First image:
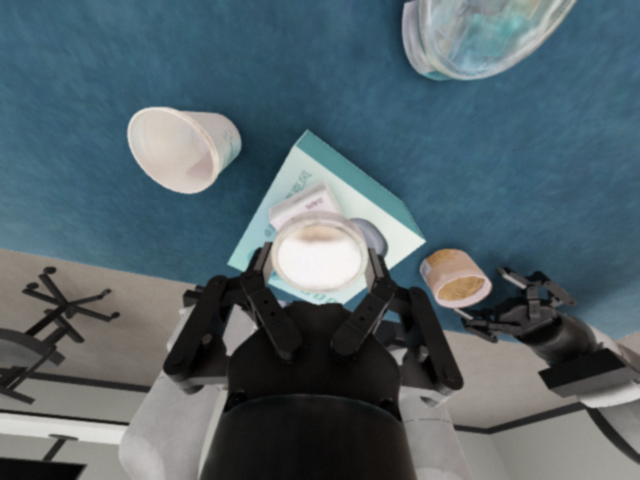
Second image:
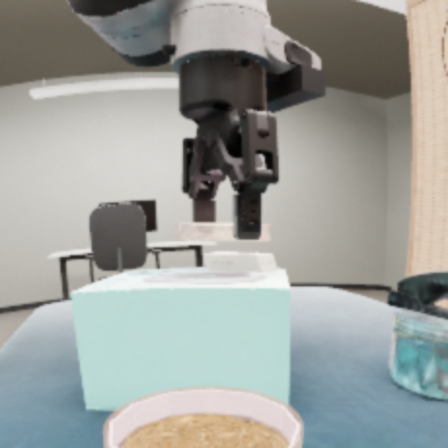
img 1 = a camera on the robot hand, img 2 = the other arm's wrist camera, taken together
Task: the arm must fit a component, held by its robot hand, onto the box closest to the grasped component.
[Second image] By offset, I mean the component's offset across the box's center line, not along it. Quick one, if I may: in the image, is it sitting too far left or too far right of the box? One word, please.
right
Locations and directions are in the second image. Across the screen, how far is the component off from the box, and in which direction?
27 mm to the right
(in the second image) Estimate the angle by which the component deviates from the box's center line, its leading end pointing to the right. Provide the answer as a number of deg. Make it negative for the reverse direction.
-2
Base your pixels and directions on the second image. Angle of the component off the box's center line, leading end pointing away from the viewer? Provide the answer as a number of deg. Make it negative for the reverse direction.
0
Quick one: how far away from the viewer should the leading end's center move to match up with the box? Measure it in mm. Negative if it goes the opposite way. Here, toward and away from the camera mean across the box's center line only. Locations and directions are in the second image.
-11
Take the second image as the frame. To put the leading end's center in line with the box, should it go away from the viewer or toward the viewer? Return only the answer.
Toward
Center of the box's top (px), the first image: [319, 254]
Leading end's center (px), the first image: [319, 251]
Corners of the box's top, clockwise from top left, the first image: [293, 144], [426, 242], [333, 313], [226, 264]
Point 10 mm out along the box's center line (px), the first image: [318, 260]
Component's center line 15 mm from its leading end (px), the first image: [319, 262]
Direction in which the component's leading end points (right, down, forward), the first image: [0.03, -0.57, 0.82]
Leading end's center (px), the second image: [223, 239]
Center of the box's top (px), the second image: [193, 274]
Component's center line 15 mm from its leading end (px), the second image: [223, 223]
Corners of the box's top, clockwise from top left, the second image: [69, 291], [133, 269], [284, 267], [290, 287]
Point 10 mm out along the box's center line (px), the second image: [193, 263]
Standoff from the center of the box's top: 30 mm
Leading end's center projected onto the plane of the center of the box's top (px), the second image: [224, 272]
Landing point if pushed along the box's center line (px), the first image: [320, 232]
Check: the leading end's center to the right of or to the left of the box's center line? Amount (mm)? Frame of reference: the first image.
0 mm
